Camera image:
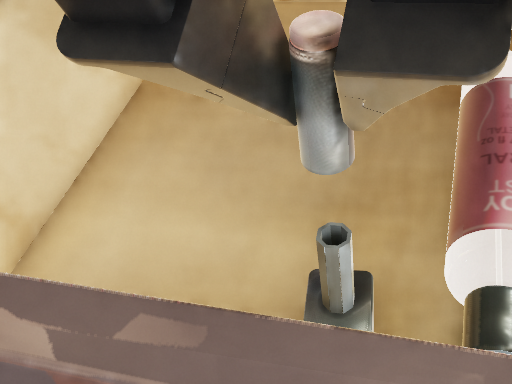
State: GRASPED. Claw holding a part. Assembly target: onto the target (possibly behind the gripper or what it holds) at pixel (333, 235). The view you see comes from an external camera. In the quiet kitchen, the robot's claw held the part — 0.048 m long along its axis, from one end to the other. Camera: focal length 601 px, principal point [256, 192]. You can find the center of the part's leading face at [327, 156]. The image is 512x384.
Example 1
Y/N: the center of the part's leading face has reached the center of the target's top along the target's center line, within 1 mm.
No
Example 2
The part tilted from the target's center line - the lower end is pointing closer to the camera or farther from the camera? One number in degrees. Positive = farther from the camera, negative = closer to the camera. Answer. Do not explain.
0
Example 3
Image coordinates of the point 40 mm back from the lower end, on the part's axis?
[319, 46]
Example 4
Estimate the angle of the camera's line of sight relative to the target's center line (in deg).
41°
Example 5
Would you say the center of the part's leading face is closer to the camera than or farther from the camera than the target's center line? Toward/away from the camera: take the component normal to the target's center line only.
Farther
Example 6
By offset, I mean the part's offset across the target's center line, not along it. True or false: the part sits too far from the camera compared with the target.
True
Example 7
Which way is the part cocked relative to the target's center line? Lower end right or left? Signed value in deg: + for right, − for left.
0
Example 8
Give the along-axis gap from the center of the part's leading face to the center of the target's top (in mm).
34.2 mm
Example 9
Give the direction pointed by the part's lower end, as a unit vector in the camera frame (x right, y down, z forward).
[0.14, 0.71, 0.69]
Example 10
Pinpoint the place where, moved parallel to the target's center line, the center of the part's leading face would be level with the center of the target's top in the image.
[332, 228]
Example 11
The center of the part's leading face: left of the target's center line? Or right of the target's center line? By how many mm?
Left, 0.1 mm
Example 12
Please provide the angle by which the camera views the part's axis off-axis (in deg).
49°
